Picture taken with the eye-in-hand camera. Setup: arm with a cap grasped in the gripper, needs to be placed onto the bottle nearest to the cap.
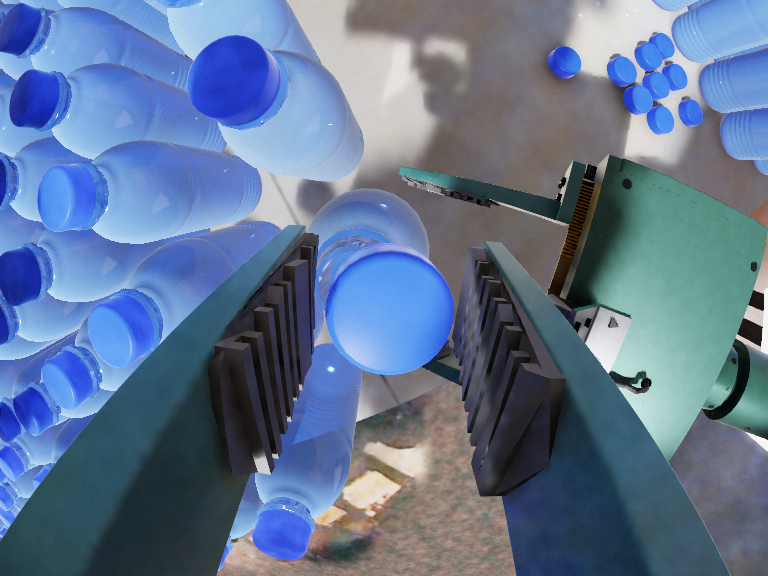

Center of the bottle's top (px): (353, 285)
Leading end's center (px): (387, 301)
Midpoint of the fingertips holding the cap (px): (390, 286)
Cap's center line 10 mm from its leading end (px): (389, 313)
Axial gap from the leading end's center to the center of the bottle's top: 17.0 mm
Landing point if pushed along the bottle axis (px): (387, 284)

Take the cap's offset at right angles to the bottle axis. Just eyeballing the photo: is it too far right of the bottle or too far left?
It's too far right.

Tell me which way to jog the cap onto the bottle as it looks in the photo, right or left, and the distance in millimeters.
Left, 10.0 millimeters

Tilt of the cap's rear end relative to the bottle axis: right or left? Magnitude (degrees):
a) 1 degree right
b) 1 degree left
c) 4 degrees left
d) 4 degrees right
d

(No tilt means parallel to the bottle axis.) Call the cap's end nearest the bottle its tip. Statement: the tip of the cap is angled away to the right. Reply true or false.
false

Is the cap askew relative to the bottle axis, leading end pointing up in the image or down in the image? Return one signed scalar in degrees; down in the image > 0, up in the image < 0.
3

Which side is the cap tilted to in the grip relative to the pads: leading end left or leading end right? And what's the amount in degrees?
Left, 4 degrees
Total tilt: 5 degrees
